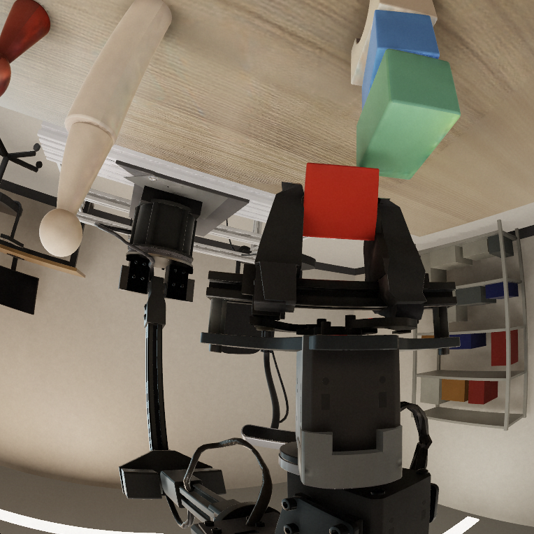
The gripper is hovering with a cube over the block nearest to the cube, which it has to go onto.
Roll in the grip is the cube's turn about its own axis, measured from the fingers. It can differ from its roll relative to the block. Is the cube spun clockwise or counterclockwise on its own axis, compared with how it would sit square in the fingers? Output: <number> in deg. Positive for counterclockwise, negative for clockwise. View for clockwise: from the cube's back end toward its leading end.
+2
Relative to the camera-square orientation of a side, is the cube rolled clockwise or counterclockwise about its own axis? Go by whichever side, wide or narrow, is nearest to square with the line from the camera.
Clockwise
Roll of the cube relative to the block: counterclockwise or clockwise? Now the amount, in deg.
Counterclockwise, 2 degrees
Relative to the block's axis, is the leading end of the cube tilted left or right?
Right
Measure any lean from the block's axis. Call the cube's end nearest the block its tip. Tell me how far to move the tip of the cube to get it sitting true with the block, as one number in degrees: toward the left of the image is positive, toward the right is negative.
3°
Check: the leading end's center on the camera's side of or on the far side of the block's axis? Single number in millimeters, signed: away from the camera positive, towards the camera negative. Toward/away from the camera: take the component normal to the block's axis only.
+9.1
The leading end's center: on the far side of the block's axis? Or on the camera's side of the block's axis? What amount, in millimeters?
Far side, 9.1 mm
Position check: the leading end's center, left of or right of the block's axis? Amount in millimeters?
Left, 27.9 mm
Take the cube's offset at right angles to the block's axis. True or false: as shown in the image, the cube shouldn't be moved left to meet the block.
True
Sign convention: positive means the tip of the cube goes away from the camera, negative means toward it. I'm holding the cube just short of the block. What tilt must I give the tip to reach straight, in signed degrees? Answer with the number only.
16
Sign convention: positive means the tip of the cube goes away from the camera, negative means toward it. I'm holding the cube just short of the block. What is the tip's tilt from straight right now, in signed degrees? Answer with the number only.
-16
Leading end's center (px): (339, 171)
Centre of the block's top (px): (402, 148)
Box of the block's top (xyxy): [355, 101, 463, 180]
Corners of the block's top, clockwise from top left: (390, 101), (463, 115), (410, 180), (355, 174)
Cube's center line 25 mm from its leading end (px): (335, 227)
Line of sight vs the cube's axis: 79 degrees
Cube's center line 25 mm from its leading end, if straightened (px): (337, 225)
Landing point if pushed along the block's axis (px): (339, 159)
